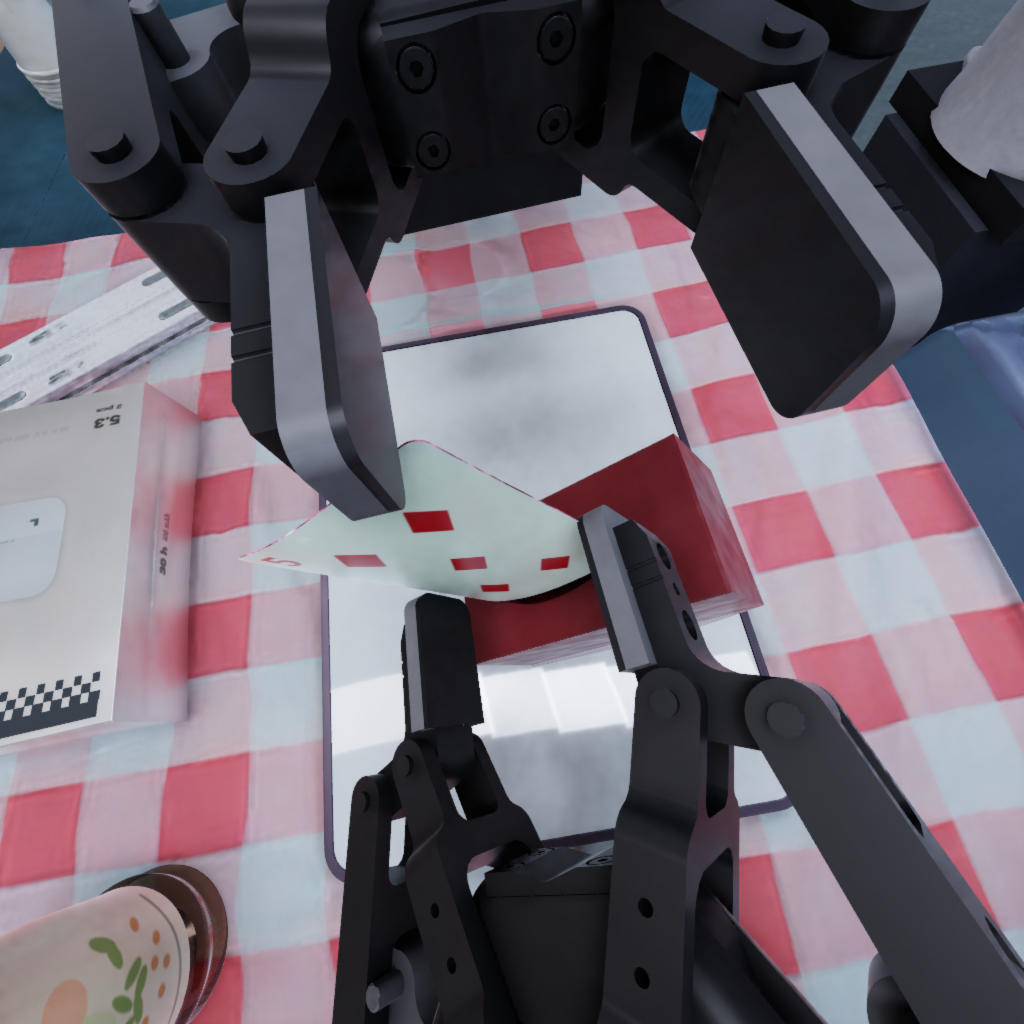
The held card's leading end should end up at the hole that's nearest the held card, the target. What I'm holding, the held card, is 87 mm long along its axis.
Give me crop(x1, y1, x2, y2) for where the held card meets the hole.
crop(160, 350, 730, 920)
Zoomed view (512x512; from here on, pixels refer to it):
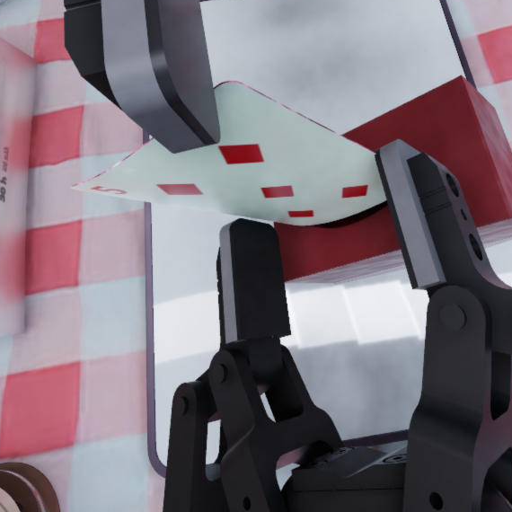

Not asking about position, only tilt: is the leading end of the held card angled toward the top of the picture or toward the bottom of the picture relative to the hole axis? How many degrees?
1° down

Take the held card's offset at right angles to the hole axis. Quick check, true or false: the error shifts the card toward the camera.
True

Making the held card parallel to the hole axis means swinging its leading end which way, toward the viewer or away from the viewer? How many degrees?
3° toward
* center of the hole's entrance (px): [360, 208]
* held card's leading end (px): [357, 208]
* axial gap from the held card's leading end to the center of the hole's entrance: 6.8 mm
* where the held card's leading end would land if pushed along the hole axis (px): [367, 211]
